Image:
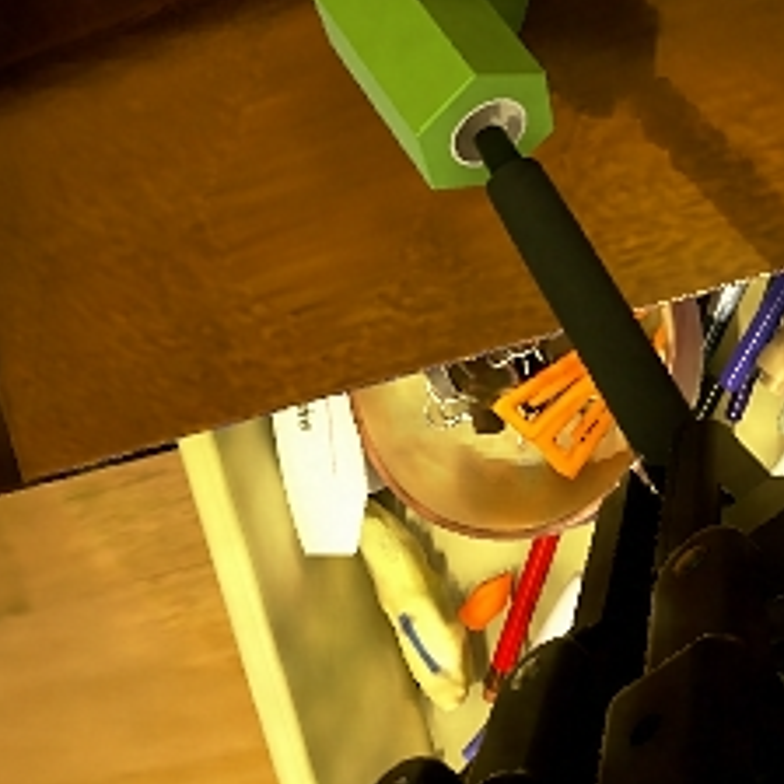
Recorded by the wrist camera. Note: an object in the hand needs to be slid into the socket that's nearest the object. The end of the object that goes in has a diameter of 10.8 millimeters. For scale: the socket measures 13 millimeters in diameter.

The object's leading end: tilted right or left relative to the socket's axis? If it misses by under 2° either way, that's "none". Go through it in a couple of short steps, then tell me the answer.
Leading end at [488, 136]
50 mm back along its center line: [626, 369]
If it were straight, that would be at [650, 352]
The difference has a component of 29.1 px left
At about 6.63 px/mm, that's 29.1 / 6.63 = 4.4 mm
Its rear end leans asin(4.4 / 50) = 5° that way, so its leading end points right
Answer: right

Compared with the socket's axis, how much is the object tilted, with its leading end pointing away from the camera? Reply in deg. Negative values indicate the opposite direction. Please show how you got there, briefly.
Leading end at [488, 136]
50 mm back along its center line: [626, 369]
If it were straight, that would be at [650, 352]
The difference has a component of 0.7 px away from the camera
At about 2.78 px/mm, that's 0.7 / 2.78 = 0.3 mm
Its rear end leans asin(0.3 / 50) = 0° that way
Answer: 0

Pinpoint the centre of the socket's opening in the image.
[489, 133]

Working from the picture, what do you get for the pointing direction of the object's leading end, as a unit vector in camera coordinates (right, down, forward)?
[-0.48, -0.78, 0.39]

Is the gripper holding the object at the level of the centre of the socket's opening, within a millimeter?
yes

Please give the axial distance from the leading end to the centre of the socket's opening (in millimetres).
0.5

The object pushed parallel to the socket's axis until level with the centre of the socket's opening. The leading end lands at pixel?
[487, 134]
